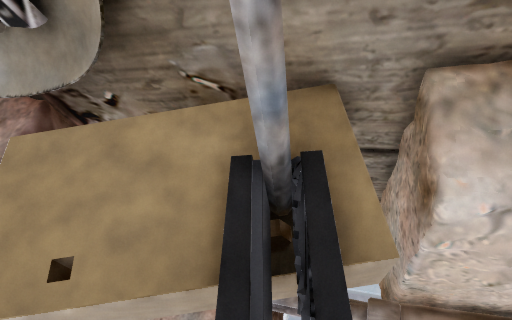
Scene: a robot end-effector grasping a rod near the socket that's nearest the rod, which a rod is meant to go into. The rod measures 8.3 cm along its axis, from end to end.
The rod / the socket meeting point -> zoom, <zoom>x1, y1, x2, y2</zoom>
<zoom>230, 140, 360, 270</zoom>
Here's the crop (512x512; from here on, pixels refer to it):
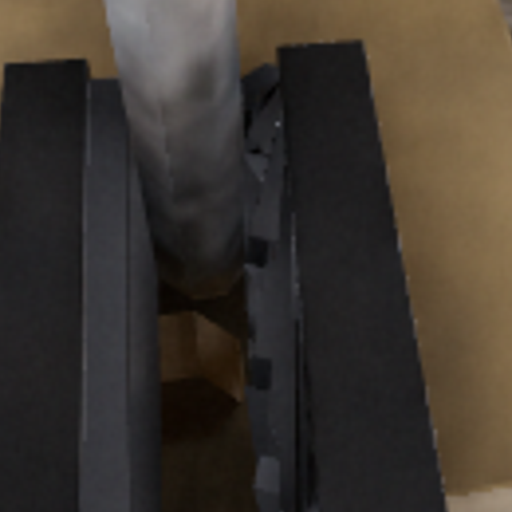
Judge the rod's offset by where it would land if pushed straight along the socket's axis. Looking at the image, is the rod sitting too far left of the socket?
No
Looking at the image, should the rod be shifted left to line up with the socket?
Yes
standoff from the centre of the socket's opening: 4.5 mm
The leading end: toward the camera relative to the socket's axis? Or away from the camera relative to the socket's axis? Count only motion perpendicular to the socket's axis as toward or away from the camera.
away
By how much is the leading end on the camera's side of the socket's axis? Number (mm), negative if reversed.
-8.9
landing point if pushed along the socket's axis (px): (204, 281)
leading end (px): (202, 260)
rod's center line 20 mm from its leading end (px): (187, 145)
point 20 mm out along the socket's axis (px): (162, 281)
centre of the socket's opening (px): (177, 375)
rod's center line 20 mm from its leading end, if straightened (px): (191, 148)
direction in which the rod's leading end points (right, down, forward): [0.12, 0.56, 0.82]
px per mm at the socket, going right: 11.1
